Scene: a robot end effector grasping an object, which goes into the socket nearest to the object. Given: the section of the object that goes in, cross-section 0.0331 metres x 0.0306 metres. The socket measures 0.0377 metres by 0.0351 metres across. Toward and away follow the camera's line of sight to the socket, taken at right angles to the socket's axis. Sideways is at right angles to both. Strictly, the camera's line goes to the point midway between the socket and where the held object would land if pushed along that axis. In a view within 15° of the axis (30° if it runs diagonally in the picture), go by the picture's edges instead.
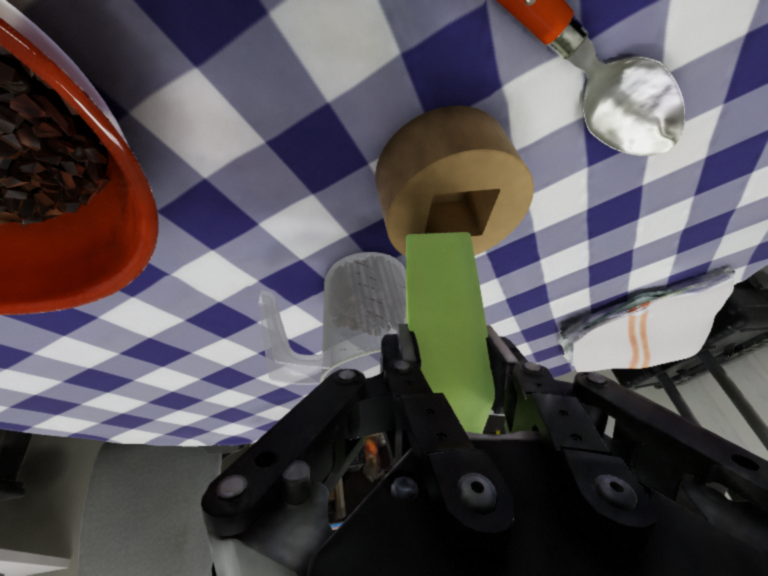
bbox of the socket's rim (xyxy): [423, 188, 500, 241]
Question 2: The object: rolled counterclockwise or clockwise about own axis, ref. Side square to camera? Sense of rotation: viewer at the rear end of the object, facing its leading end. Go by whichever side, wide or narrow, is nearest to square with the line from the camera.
clockwise
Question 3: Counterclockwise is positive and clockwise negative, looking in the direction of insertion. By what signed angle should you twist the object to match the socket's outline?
-6°
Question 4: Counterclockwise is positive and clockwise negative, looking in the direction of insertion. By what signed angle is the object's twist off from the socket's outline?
+6°
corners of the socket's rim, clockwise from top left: x=432, y=194, x=500, y=188, x=483, y=235, x=423, y=241
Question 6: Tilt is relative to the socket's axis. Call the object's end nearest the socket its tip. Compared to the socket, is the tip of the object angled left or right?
Right.
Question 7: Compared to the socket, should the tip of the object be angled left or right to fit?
Left.
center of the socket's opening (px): x=459, y=216
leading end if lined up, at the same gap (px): x=470, y=241
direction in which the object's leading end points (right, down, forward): [0.00, -0.83, 0.56]
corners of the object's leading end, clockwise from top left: x=406, y=231, x=469, y=230, x=461, y=265, x=406, y=267
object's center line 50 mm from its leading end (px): x=444, y=334
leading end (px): x=435, y=250
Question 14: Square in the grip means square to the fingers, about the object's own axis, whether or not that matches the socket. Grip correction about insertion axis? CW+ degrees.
+5°
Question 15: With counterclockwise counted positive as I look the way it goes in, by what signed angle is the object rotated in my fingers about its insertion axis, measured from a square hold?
5°
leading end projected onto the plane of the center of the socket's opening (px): x=427, y=224
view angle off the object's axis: 51 degrees
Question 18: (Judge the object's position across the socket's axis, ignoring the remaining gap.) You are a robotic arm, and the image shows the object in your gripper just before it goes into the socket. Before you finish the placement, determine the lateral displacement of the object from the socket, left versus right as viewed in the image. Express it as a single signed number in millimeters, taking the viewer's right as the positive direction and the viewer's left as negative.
-18.3 mm
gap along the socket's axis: 19.2 mm
